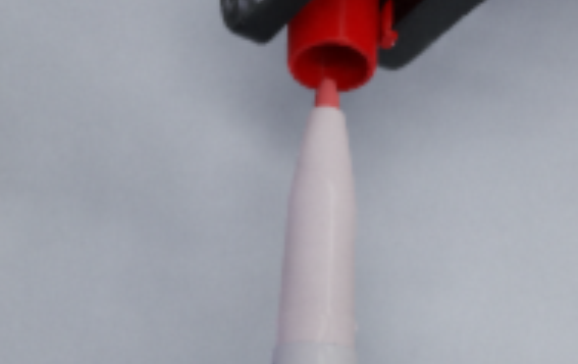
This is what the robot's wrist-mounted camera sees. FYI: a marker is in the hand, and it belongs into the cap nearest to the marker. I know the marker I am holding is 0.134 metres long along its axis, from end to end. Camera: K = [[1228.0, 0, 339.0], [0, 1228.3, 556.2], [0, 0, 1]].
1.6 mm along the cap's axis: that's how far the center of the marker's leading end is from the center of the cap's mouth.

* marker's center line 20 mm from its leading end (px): (320, 245)

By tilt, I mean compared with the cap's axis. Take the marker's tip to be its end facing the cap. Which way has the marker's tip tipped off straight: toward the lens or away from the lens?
Toward the lens, by 8°.

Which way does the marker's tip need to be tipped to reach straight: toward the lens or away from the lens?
Away from the lens, by 8°.
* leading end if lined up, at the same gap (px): (331, 79)
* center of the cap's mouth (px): (331, 67)
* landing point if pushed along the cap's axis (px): (328, 67)
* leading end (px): (328, 79)
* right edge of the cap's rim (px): (369, 68)
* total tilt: 8°
